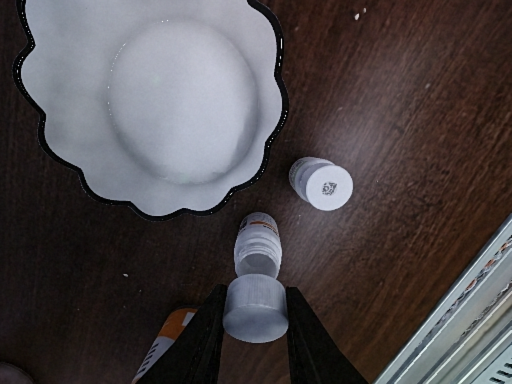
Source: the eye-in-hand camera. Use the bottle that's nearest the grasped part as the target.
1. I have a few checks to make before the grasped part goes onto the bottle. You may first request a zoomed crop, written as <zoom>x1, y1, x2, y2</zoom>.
<zoom>190, 240, 330, 380</zoom>
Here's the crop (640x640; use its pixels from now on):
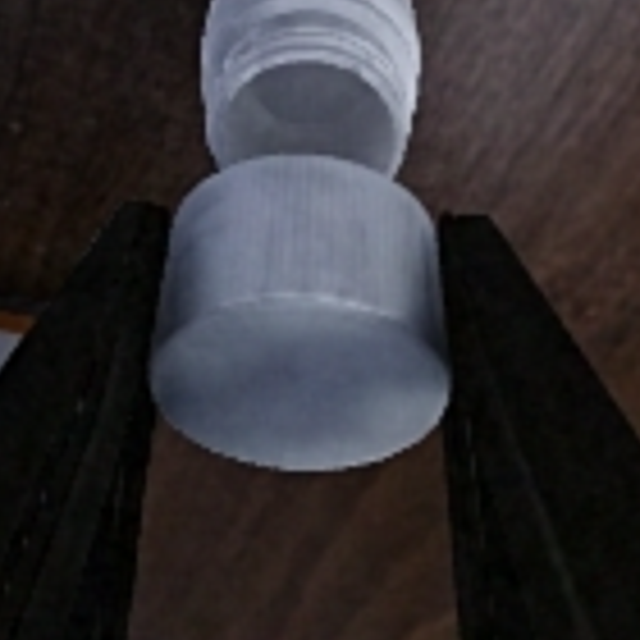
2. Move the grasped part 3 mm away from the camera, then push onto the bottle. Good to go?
Not yet. That move goes the wrong way. Swing the grasped part's tail end 12° towards the camera, pivoting on its leading end. Shift the grasped part 3 mm towards the camera. Then guide it straight on.
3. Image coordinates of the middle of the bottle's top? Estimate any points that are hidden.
[307, 139]
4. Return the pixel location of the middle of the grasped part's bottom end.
[303, 244]
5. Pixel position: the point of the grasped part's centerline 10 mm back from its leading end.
[300, 339]
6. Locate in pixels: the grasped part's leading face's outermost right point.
[436, 250]
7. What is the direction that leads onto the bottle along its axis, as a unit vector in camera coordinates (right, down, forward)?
[0.03, -0.24, 0.97]
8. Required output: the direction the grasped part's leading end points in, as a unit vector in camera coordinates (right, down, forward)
[0.03, -0.44, 0.90]
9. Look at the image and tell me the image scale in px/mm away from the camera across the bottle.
6.8
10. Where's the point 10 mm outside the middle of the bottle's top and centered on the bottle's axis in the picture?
[305, 196]
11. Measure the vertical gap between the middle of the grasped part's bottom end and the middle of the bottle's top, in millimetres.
14 mm
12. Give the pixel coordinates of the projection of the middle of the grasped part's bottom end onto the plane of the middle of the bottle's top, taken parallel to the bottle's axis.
[306, 159]
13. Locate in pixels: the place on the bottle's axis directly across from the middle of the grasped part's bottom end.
[304, 222]
